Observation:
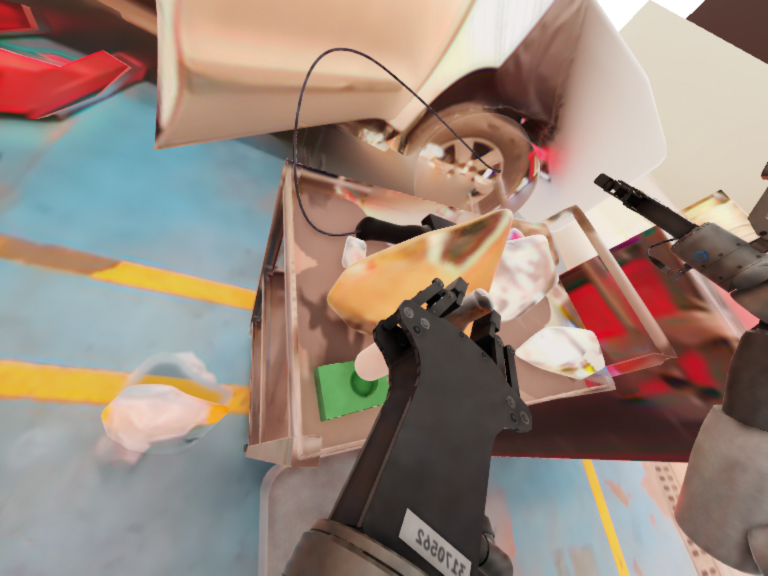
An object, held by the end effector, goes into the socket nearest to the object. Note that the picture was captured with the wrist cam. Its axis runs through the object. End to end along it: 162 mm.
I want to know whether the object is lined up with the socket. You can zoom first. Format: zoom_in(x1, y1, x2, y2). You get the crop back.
zoom_in(310, 330, 410, 430)
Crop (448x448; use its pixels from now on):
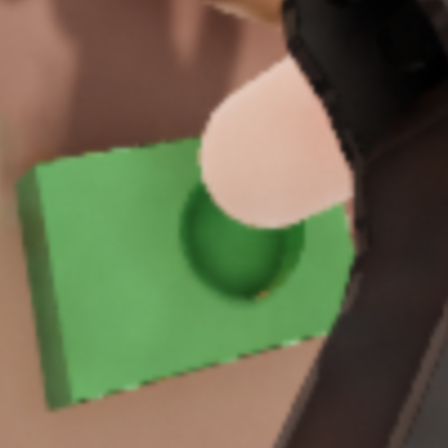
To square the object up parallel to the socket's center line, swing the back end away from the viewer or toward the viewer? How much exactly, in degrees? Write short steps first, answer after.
If it were straight, the object would be seen about 28° from end-on
It's seen about 32° from end-on
Its back end leans 32 - 28 = 4° away from the viewer, so its leading end points toward the viewer
Final answer: 4 deg toward
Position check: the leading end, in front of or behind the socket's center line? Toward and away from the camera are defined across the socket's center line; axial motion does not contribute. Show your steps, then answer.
Leading end at (260, 160), socket at (243, 229)
Gap along the axis ≈ 45.6 mm
Pushed straight in, it lands at (191, 200)
Its miss has a component of 35.0 px toward the viewer
Scale that way ≈ 3.41 px/mm
Offset = 35.0 / 3.41 = 10.3 mm
Final answer: in front
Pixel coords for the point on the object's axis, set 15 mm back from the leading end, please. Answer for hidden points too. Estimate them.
(291, 142)
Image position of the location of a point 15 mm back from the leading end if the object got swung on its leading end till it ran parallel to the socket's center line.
(287, 144)
